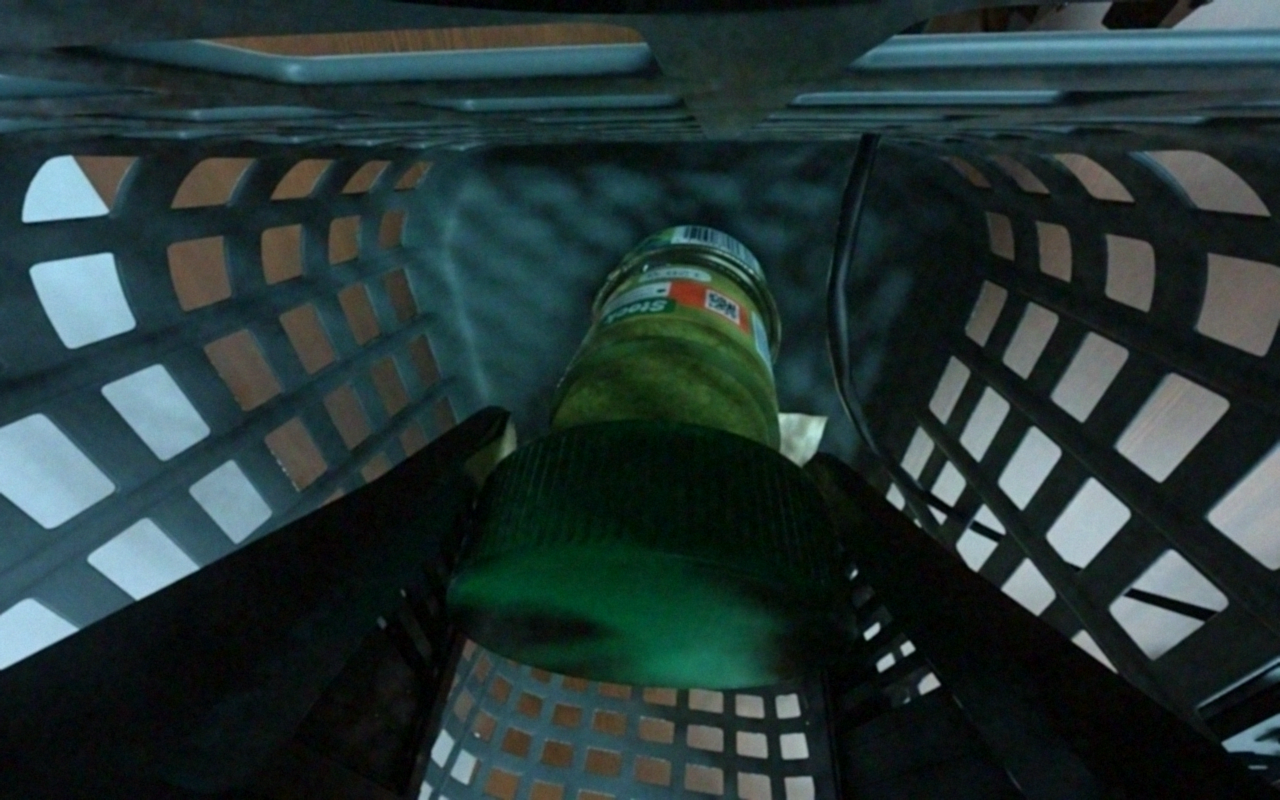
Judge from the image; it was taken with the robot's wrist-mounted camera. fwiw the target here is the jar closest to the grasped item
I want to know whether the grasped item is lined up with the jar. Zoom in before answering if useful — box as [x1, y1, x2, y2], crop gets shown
[410, 220, 920, 730]
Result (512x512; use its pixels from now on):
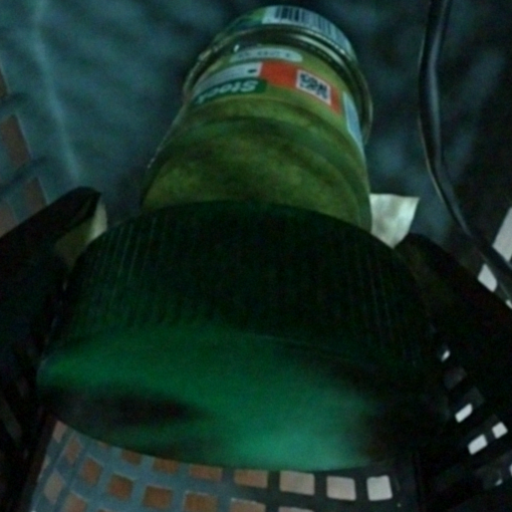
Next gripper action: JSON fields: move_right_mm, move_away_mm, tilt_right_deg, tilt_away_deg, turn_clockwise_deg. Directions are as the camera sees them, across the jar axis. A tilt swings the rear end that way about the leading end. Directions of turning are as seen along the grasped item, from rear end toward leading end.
{"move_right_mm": -1.4, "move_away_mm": 9.6, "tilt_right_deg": -6, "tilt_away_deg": -10, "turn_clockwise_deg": 0}
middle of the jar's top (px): (246, 251)
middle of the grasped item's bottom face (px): (242, 311)
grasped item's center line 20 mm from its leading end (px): (236, 424)
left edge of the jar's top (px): (135, 232)
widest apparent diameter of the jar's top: 231 px
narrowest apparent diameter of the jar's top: 167 px
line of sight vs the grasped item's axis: 62°
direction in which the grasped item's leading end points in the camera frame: [0.07, -0.71, 0.70]
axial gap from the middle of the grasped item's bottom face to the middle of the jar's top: 26.2 mm
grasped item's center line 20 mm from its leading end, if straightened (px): (226, 414)
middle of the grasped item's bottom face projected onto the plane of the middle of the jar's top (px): (256, 225)
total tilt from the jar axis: 11°
